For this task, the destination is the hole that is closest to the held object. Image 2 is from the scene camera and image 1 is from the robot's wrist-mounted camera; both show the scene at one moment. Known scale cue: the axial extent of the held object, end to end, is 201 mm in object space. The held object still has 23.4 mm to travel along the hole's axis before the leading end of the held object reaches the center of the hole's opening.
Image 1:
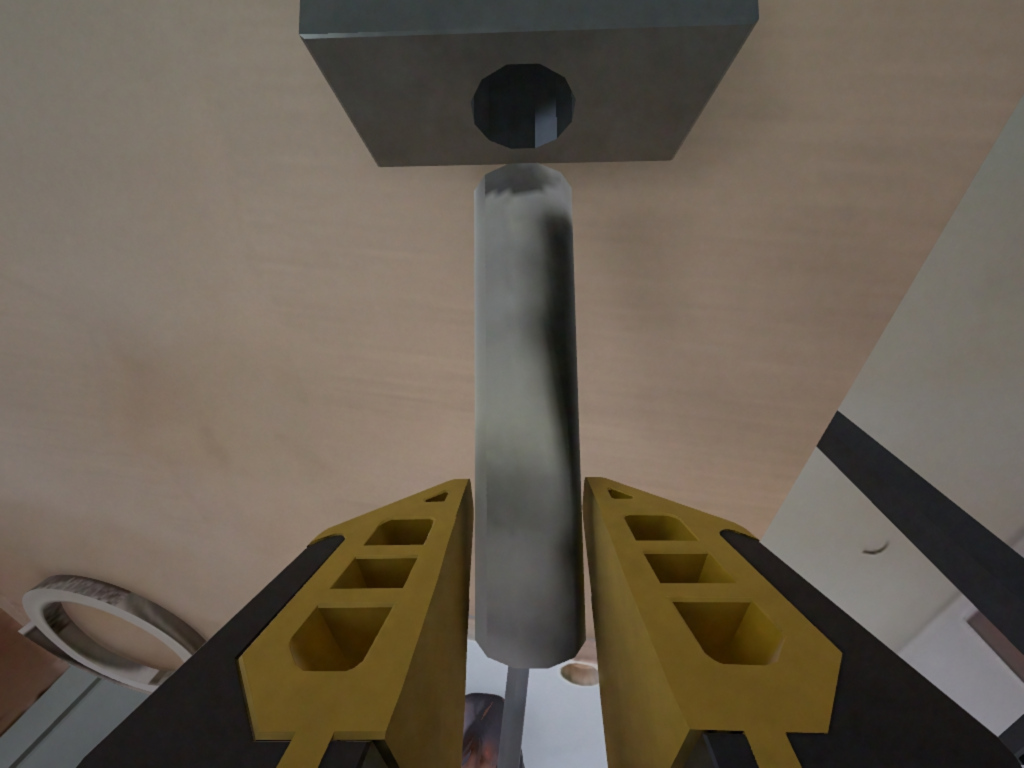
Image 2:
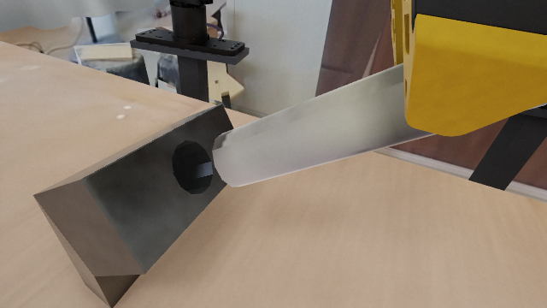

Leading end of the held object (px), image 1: (522, 196)
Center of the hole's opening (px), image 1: (523, 112)
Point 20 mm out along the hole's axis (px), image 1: (523, 181)
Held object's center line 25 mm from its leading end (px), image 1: (522, 282)
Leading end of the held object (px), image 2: (231, 160)
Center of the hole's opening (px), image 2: (194, 167)
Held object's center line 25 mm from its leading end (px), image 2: (275, 145)
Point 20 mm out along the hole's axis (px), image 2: (224, 158)
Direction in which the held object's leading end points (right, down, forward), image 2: [-0.85, 0.26, 0.46]
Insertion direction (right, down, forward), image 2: [-0.87, 0.22, 0.44]
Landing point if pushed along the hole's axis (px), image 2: (195, 169)
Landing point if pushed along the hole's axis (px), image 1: (522, 116)
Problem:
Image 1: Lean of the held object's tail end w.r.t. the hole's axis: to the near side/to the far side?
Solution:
Near side
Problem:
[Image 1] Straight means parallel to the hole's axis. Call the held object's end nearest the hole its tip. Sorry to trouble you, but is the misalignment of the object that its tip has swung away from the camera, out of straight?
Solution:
Yes
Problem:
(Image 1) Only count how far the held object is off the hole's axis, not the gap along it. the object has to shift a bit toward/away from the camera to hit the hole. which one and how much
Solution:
toward, 2 mm
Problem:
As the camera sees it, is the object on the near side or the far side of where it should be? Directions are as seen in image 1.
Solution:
the far side
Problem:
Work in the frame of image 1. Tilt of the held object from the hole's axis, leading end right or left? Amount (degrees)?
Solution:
0°
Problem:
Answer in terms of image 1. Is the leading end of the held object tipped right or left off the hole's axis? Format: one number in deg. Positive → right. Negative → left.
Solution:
0
